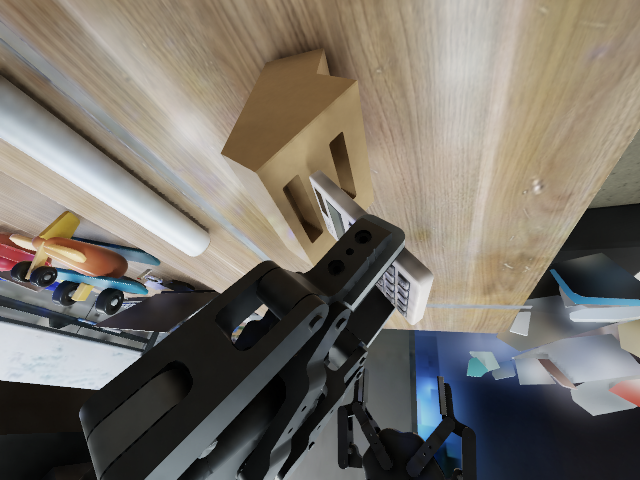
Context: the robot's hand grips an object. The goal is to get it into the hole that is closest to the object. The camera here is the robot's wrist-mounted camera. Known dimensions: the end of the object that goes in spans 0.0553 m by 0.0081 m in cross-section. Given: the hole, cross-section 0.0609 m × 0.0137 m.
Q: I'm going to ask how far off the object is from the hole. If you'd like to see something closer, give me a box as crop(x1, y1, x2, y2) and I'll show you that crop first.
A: crop(260, 80, 530, 350)
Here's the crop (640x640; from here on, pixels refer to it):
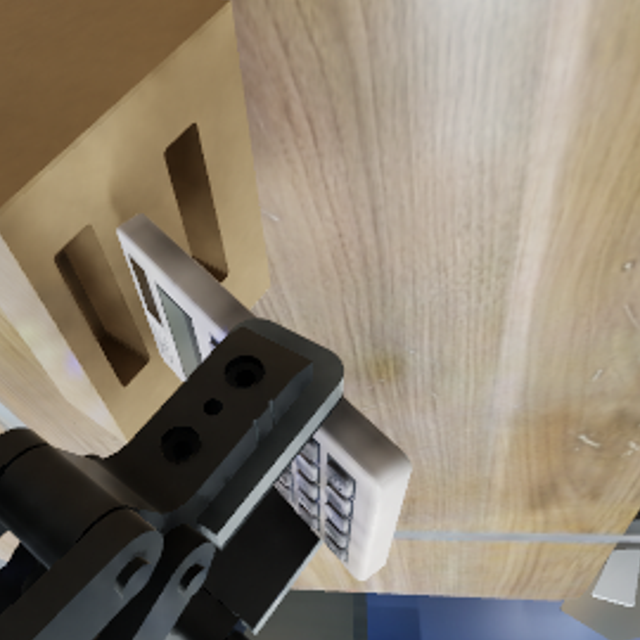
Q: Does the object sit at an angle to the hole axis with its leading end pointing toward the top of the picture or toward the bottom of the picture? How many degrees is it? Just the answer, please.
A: 15° up
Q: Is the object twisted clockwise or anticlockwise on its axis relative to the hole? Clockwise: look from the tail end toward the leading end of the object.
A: clockwise
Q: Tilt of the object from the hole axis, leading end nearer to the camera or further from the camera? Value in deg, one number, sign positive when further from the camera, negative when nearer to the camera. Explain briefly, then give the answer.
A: If it were straight, the object would be seen about 55° from end-on
It's seen about 49° from end-on
Its tail end leans 55 - 49 = 6° nearer to the camera, so its leading end points further from the camera
Answer: +6
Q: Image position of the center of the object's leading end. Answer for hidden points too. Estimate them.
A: (151, 291)
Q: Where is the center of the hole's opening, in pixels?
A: (109, 316)
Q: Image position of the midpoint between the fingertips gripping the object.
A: (294, 440)
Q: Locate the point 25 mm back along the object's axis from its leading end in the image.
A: (203, 347)
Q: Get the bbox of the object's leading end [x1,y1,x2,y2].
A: [112, 208, 181, 356]
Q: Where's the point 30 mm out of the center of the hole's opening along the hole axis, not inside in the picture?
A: (189, 363)
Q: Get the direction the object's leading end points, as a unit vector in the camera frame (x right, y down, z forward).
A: [-0.51, -0.64, 0.58]
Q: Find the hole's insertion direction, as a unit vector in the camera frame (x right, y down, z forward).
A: [-0.71, -0.46, 0.53]
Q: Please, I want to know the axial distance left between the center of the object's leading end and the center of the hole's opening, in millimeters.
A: 8.5
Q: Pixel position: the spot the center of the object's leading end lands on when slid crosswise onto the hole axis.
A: (130, 328)
